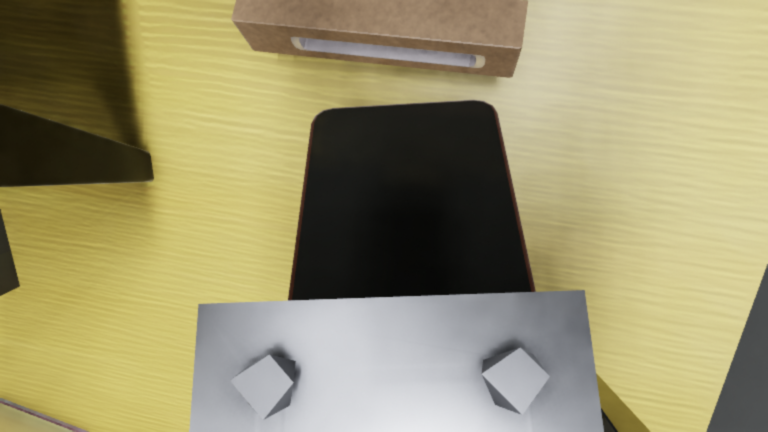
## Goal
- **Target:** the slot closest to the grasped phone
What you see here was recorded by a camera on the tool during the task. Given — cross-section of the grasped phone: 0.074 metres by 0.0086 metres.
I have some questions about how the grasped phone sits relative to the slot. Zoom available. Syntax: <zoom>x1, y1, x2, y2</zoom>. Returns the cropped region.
<zoom>200, 0, 610, 410</zoom>
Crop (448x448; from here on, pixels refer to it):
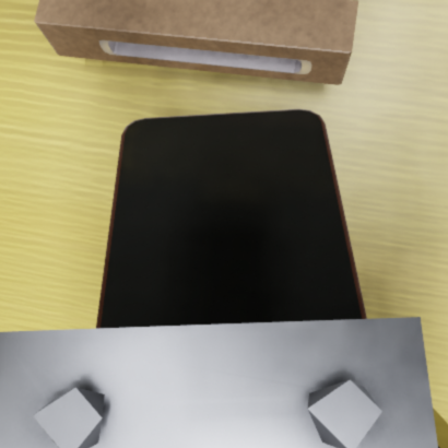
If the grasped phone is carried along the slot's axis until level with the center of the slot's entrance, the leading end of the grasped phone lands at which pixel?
(232, 61)
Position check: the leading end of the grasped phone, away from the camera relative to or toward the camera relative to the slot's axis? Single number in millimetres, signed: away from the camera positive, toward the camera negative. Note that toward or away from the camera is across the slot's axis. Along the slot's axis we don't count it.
-1.0
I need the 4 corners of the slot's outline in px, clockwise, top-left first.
(106, 41), (302, 60), (300, 73), (113, 54)
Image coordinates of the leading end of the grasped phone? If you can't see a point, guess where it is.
(221, 119)
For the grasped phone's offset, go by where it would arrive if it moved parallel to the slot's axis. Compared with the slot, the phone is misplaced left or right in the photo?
Right
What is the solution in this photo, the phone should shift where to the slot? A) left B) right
A
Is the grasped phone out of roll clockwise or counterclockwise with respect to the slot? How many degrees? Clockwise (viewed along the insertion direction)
0°
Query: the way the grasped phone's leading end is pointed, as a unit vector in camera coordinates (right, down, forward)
[0.00, -0.80, 0.59]
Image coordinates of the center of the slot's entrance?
(203, 57)
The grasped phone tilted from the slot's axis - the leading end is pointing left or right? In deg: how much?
left, 7°
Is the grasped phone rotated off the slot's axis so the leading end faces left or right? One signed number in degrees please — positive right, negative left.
-7
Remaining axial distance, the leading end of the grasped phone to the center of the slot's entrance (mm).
23.8 mm
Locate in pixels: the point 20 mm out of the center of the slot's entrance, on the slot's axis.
(194, 105)
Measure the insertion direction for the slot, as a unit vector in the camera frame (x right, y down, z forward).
[0.17, -0.97, 0.17]
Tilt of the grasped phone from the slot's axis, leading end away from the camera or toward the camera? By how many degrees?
away, 27°
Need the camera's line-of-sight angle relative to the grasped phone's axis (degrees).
41°
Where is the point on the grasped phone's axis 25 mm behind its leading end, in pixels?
(223, 168)
